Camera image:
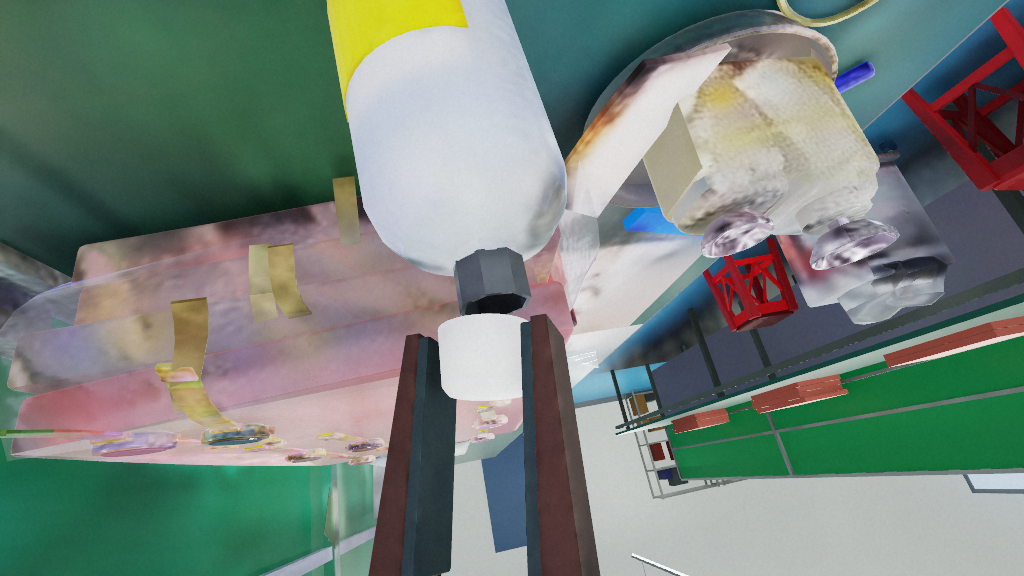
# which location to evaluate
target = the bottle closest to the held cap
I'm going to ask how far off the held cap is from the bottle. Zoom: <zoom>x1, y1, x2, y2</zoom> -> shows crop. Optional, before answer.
<zoom>380, 240, 580, 440</zoom>
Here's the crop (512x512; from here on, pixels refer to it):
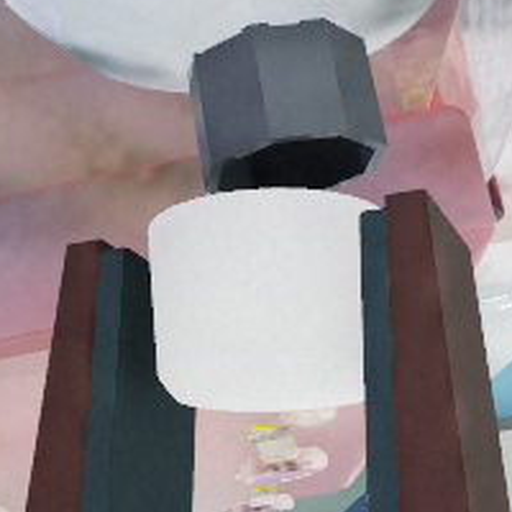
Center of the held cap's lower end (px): (269, 229)
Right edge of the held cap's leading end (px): (389, 222)
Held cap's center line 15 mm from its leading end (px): (273, 357)

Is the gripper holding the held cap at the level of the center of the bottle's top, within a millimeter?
No
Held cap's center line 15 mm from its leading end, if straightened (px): (291, 355)
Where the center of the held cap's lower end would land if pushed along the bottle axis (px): (257, 162)

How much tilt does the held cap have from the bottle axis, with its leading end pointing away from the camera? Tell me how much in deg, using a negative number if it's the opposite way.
+1

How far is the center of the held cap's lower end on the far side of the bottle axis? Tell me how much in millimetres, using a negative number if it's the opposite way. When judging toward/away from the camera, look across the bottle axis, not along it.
-4.9

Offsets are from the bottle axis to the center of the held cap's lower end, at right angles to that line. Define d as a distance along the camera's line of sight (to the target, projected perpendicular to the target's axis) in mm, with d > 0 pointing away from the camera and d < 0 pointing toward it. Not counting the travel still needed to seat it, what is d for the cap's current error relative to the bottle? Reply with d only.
-4.9

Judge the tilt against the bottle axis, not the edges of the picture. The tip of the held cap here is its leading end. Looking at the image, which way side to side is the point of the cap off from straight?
Right

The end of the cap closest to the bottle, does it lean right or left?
It leans right.
